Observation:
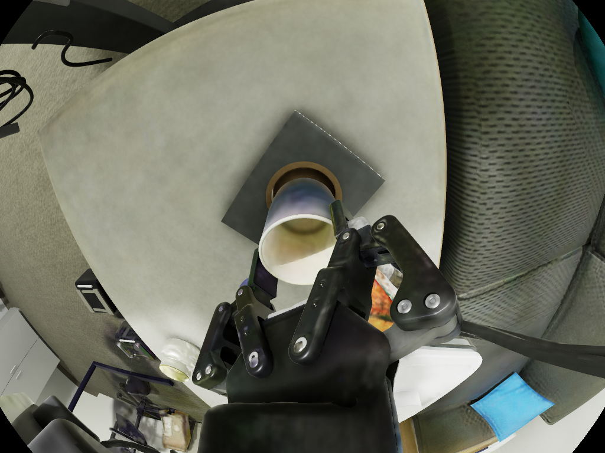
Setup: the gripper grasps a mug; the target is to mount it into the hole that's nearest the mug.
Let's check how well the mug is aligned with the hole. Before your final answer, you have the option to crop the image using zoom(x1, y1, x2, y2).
zoom(230, 140, 360, 270)
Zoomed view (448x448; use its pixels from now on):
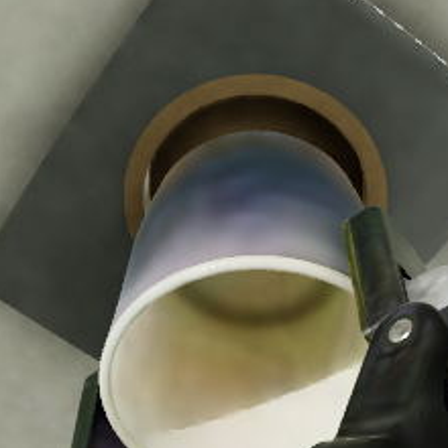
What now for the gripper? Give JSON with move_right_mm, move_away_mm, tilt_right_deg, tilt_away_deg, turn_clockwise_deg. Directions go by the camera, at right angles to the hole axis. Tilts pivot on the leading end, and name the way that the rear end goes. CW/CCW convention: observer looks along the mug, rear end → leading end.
{"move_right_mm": -0.4, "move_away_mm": -0.3, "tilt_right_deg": -1, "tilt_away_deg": -7, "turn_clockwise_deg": 0}
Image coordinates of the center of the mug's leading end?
[256, 224]
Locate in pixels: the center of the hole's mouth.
[255, 203]
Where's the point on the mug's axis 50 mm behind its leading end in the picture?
[257, 343]
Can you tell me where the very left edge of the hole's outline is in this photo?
[143, 201]
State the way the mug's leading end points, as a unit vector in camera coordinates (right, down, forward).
[0.00, -0.57, 0.82]
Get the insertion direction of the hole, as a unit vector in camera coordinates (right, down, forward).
[0.02, -0.46, 0.89]
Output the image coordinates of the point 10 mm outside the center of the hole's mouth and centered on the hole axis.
[255, 217]
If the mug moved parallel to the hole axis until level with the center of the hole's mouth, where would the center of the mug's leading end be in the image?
[256, 204]
